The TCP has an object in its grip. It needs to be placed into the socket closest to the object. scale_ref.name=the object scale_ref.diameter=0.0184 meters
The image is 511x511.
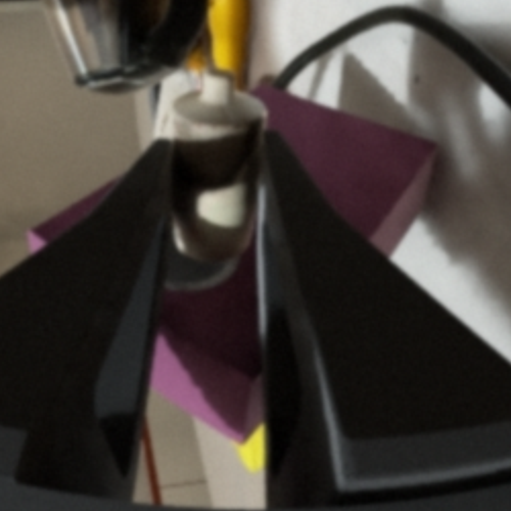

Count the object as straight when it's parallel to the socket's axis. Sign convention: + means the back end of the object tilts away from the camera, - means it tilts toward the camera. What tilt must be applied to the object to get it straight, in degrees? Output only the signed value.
-7
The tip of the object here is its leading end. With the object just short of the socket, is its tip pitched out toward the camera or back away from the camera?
Out toward the camera
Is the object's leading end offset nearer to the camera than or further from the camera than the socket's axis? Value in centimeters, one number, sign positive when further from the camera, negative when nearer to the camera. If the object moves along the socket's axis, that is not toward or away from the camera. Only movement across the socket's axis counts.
0.0
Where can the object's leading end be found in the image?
[212, 241]
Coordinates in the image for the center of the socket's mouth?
[185, 251]
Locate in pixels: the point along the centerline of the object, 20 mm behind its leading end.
[215, 161]
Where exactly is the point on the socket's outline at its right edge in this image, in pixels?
[230, 251]
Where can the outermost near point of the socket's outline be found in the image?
[184, 283]
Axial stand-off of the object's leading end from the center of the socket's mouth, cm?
0.3 cm
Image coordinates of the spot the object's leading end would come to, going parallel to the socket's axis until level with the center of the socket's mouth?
[211, 253]
